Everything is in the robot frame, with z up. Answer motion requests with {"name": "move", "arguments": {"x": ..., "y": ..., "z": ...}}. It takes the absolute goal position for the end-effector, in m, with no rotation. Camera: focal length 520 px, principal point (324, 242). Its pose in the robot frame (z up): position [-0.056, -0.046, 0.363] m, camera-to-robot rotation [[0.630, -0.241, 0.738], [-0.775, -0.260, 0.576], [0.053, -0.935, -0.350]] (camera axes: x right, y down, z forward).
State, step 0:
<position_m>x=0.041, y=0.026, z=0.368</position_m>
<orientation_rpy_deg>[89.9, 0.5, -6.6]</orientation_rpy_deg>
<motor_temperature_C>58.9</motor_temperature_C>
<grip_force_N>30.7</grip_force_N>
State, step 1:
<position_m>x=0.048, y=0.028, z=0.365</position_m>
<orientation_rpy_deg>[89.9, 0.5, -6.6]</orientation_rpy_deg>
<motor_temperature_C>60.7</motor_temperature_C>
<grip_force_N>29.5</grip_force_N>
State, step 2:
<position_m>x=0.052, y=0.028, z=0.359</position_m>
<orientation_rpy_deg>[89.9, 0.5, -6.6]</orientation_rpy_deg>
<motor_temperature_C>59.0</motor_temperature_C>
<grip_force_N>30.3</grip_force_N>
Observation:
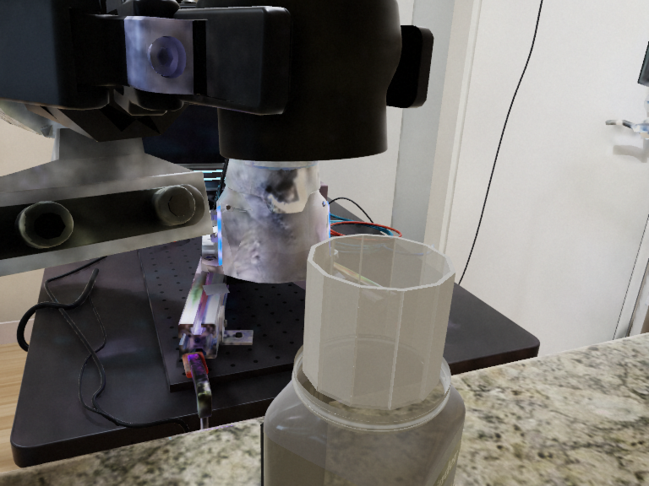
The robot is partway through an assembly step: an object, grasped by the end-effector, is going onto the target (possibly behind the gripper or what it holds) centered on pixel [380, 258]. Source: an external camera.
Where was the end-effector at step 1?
x=0.048, y=0.028, z=0.365
